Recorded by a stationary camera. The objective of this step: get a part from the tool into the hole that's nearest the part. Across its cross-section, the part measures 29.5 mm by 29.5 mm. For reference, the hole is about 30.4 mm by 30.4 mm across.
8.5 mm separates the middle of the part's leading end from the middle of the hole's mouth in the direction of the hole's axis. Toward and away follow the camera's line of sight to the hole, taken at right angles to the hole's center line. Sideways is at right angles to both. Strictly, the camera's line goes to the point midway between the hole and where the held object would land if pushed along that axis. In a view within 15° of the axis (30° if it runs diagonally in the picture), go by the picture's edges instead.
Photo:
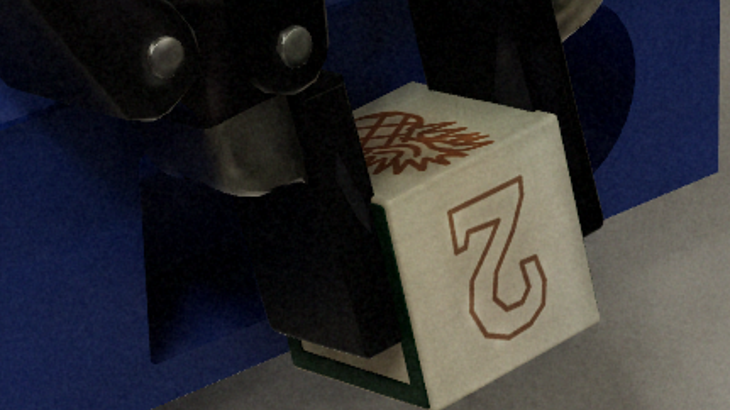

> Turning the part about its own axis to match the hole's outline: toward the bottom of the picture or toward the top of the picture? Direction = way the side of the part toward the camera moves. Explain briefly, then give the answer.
Across its leading end, its midline runs from (328, 120) to (376, 324)
Matched to the hole, that would run from (336, 117) to (368, 327)
So it's rolled about 5° toward the bottom of the picture
Final answer: up

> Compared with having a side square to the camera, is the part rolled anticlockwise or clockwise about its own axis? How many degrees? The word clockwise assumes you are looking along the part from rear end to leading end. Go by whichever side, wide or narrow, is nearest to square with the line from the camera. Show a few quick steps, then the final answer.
Across its leading end, its midline runs from (328, 120) to (376, 324)
Square to the camera, that would run from (382, 115) to (322, 331)
So it's rolled about 36° anticlockwise
Final answer: 36° anticlockwise

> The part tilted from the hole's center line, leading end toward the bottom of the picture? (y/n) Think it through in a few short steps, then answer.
Leading end at (352, 223)
20 mm back along its center line: (449, 250)
If it were straight, that would be at (451, 275)
The difference has a component of 21.1 px toward the top of the picture
At about 7.83 px/mm, that's 21.1 / 7.83 = 2.7 mm
Its rear end leans asin(2.7 / 20) = 8° that way, so its leading end points toward the bottom of the picture
Final answer: yes

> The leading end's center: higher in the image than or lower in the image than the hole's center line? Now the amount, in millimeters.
7.5 mm higher

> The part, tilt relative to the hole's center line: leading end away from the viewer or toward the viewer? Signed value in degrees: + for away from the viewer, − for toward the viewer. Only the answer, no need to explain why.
7

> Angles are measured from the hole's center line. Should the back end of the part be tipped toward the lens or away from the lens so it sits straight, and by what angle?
Away from the lens, 7°

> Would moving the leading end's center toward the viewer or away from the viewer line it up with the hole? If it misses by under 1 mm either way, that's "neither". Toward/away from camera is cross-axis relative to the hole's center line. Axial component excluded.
toward

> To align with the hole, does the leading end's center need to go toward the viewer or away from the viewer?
toward

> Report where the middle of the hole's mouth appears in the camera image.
(237, 226)

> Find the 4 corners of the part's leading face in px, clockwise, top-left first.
(240, 164), (413, 78), (459, 279), (291, 369)

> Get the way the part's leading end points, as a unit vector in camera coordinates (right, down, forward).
[-0.63, -0.15, 0.76]

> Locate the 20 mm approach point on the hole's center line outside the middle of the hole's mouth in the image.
(333, 279)

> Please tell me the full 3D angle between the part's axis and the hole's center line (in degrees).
10
